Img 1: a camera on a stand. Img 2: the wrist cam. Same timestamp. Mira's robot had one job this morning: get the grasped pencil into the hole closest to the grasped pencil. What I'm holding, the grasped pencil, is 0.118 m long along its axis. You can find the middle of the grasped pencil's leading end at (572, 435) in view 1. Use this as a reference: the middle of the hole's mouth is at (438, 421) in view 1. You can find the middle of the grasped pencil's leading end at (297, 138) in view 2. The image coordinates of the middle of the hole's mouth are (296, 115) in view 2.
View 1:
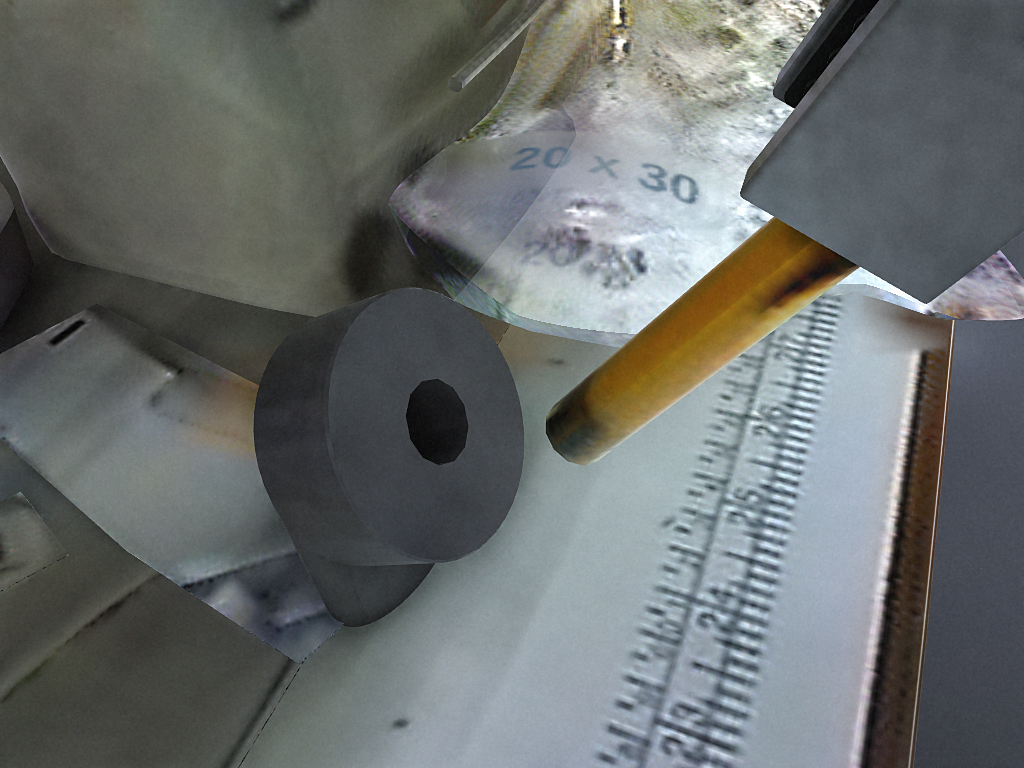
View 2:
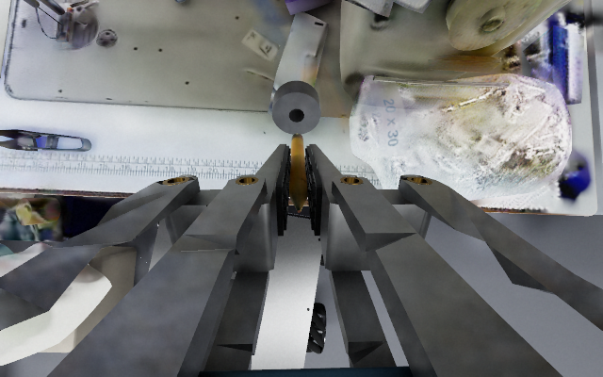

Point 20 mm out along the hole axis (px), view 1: (524, 404)
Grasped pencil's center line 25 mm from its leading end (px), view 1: (660, 365)
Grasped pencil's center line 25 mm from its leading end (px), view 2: (297, 146)
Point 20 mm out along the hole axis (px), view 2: (296, 128)
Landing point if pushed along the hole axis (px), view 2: (297, 123)
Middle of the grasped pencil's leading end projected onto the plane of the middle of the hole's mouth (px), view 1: (468, 452)
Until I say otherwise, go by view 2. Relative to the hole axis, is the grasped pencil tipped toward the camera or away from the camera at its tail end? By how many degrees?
26° toward
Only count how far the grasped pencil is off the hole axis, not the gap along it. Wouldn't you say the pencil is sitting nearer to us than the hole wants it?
No
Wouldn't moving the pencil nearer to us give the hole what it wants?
Yes
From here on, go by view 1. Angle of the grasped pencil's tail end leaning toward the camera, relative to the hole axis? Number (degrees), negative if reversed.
18
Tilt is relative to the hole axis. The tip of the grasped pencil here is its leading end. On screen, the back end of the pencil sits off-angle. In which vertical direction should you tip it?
Down
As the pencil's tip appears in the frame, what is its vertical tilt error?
Tip tilted down
